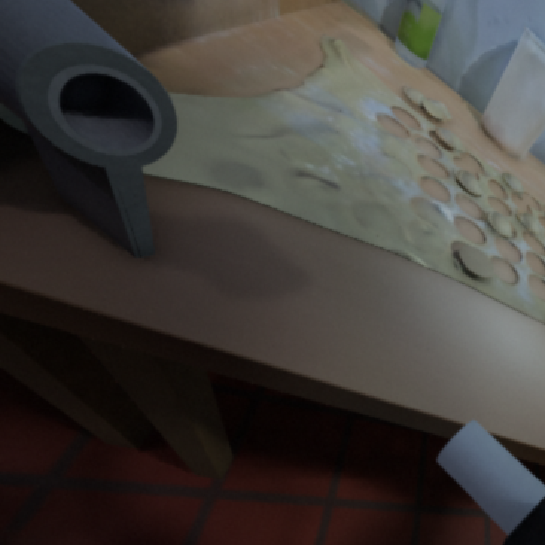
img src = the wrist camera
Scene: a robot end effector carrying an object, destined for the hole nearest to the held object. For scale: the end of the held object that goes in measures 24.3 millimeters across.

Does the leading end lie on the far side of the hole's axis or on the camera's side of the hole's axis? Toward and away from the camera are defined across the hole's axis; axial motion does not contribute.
camera's side

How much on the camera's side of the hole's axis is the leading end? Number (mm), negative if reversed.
2

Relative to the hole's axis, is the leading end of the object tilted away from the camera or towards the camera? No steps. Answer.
away

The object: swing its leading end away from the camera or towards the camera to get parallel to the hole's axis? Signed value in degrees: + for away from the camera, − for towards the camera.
-21

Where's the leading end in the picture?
(456, 440)

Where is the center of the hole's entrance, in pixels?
(111, 114)

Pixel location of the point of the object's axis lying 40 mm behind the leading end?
(525, 508)

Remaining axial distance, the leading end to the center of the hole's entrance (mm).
189 mm

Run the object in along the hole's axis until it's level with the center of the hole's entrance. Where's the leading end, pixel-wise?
(83, 123)
